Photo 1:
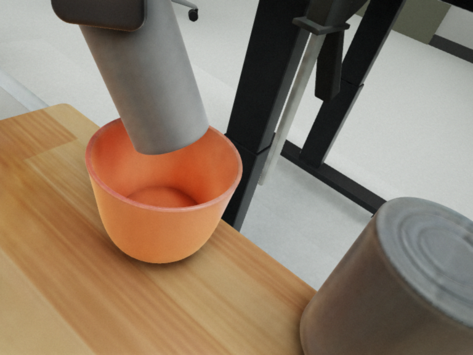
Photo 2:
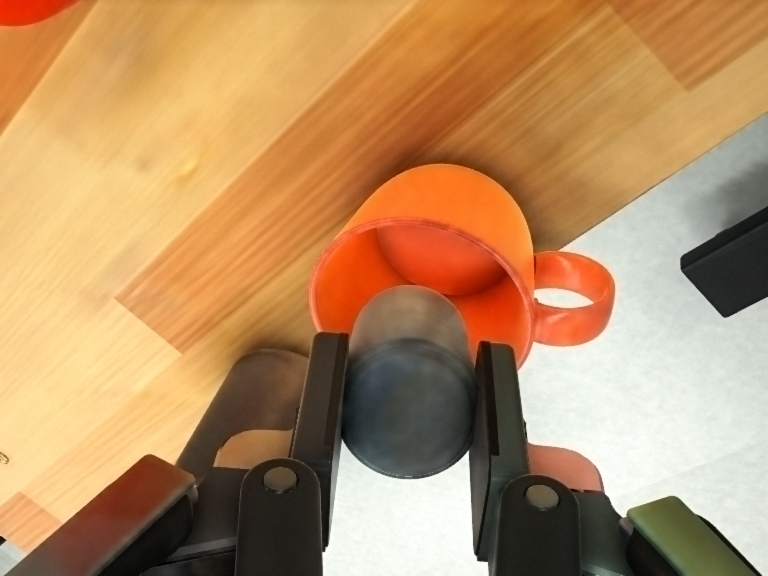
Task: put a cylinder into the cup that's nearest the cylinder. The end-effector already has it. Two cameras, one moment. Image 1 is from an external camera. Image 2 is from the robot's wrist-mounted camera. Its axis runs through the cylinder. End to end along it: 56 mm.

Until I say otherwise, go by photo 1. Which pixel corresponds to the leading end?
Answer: (172, 135)

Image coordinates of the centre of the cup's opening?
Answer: (168, 153)

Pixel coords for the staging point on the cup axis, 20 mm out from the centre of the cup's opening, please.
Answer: (174, 108)

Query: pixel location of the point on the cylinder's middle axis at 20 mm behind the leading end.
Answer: (152, 82)

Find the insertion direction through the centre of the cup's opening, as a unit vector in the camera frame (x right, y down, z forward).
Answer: [-0.22, 0.73, 0.65]

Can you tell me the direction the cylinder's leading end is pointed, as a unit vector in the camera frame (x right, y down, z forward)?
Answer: [0.23, 0.82, 0.53]

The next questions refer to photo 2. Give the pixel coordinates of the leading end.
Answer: (409, 340)

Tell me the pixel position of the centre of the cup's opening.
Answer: (418, 317)

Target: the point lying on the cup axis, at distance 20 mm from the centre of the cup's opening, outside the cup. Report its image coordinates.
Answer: (400, 369)

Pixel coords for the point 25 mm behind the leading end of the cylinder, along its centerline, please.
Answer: (409, 370)

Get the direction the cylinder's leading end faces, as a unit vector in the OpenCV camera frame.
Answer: [0.03, -0.20, 0.98]

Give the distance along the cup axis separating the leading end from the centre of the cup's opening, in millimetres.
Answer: 8.7

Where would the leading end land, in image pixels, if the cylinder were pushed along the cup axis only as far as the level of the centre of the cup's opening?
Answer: (417, 319)

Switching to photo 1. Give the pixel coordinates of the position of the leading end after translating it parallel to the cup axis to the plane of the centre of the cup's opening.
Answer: (170, 154)

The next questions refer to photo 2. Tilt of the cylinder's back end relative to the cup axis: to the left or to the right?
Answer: right

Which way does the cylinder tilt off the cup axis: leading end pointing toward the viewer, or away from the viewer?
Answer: away

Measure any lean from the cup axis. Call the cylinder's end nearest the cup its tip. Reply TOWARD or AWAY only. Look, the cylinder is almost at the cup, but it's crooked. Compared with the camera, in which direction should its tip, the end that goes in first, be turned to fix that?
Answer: TOWARD

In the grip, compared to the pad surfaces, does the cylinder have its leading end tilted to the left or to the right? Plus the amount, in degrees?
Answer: 1° right
